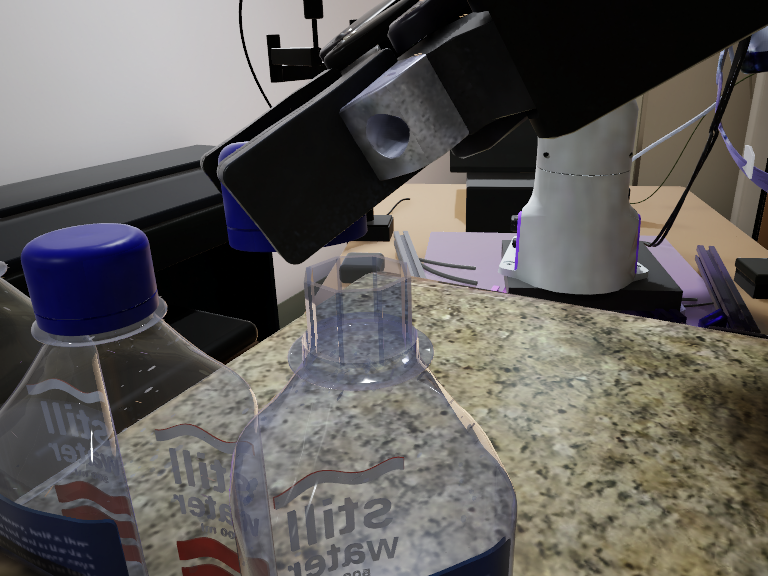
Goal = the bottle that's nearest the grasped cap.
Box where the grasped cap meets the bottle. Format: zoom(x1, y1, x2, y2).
zoom(60, 100, 470, 510)
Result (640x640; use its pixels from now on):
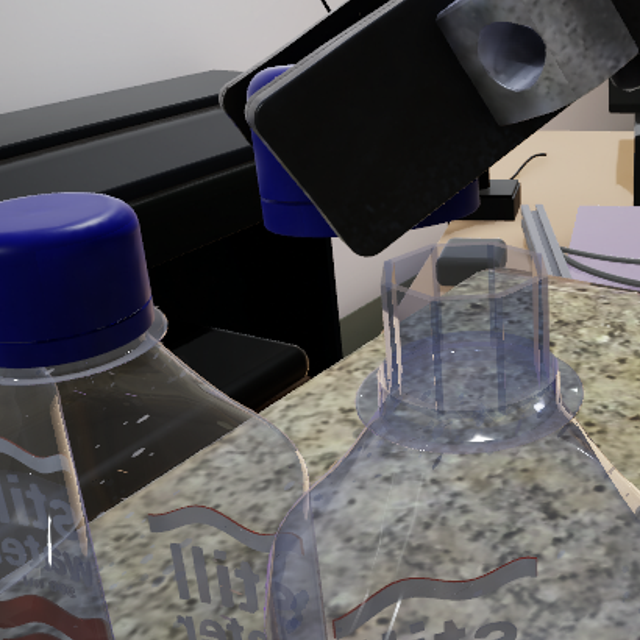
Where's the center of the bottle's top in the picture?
x=463, y=268
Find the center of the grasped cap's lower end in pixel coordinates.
x=373, y=215
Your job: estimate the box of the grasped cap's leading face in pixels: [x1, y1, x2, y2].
[264, 196, 480, 237]
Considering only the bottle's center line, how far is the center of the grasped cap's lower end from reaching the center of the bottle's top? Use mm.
7.1 mm
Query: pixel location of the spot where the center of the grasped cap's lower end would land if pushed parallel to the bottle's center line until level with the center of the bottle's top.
x=377, y=263
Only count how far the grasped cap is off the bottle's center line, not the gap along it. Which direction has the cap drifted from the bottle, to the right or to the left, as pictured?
It has drifted to the left.
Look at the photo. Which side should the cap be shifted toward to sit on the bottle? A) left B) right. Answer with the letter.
B
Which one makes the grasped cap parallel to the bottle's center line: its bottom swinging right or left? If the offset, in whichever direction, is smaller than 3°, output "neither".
neither
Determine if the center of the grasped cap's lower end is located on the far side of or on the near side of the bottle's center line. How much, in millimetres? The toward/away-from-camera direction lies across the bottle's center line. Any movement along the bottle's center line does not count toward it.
Far side, 4.1 mm
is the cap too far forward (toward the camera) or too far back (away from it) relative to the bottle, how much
too far back, 4.1 mm
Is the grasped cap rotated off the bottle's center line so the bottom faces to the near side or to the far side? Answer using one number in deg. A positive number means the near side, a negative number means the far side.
7
